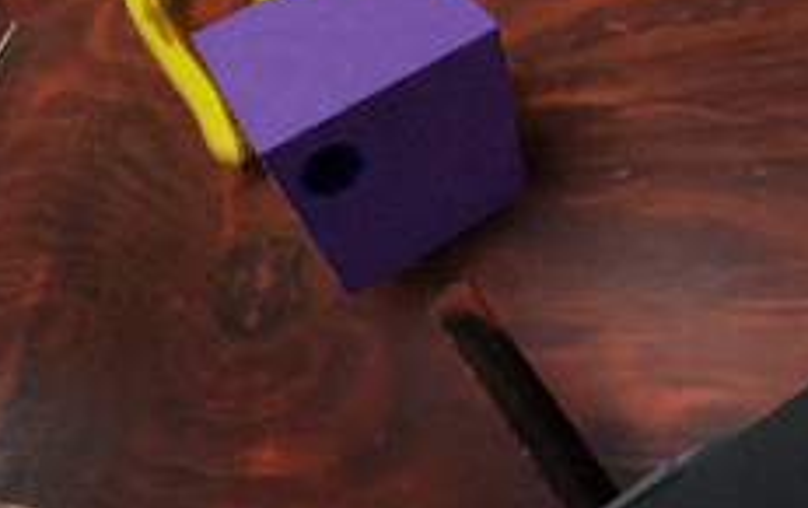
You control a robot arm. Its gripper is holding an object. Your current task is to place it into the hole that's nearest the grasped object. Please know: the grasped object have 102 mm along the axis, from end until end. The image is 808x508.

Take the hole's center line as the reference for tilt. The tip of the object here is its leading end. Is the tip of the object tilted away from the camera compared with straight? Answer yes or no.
no
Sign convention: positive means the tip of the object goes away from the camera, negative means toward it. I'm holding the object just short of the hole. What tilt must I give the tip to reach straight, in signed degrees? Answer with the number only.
15
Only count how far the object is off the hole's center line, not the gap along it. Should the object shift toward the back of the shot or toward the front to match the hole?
Toward the front
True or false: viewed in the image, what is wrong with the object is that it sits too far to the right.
True
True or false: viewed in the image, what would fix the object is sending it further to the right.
False
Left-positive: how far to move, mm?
4 mm
